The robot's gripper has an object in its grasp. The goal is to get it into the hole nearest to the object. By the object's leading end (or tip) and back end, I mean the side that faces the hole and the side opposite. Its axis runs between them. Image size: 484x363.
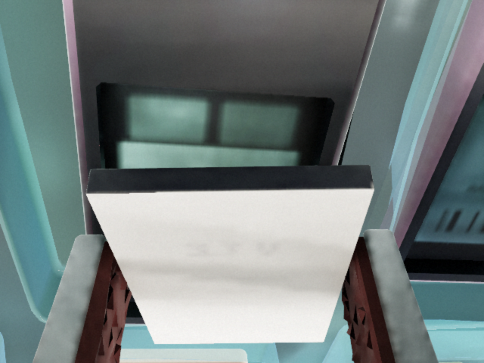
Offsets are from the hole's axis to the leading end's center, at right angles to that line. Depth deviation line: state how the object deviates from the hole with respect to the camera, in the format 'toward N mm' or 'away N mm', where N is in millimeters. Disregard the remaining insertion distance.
toward 2 mm
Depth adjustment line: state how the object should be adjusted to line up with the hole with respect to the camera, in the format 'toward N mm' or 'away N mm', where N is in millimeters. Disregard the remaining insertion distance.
away 2 mm
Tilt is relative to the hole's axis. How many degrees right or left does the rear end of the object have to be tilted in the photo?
3° right.
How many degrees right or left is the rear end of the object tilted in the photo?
3° left.
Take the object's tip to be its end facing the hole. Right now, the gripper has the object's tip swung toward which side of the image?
Right
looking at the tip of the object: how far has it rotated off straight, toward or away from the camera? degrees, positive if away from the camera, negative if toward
-15°
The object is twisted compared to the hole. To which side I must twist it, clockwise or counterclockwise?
Clockwise
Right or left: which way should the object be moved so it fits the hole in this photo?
left
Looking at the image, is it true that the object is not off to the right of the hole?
No
